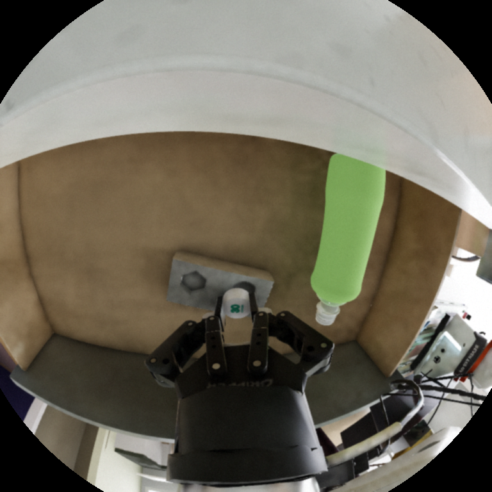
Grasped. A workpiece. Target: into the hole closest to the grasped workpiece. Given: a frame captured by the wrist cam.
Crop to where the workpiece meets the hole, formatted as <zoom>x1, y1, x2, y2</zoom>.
<zoom>180, 250, 280, 350</zoom>
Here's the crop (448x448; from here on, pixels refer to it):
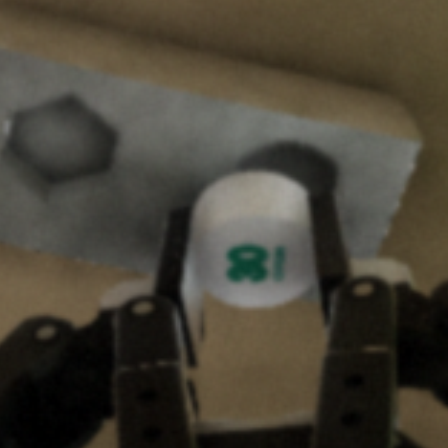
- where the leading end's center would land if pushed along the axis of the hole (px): [252, 209]
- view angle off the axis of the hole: 33 degrees
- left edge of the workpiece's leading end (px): [193, 229]
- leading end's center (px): [254, 220]
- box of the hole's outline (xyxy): [218, 141, 344, 248]
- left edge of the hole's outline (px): [219, 210]
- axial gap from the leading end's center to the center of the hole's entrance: 5.0 mm
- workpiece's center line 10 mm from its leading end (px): [256, 247]

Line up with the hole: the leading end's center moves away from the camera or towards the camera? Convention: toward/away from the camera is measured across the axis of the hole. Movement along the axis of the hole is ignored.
towards

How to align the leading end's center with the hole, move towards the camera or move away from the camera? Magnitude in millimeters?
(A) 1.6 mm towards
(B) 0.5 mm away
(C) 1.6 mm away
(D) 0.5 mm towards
A
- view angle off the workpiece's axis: 40 degrees
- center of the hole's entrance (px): [282, 197]

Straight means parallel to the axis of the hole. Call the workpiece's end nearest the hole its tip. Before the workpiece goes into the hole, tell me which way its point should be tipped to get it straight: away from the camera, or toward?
Away

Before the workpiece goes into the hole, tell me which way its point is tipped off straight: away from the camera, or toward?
Toward
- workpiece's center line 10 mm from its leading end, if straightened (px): [259, 243]
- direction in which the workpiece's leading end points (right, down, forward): [-0.08, -0.41, 0.91]

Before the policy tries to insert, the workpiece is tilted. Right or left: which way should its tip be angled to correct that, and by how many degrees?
Left, 5 degrees

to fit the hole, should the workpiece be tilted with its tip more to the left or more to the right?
left
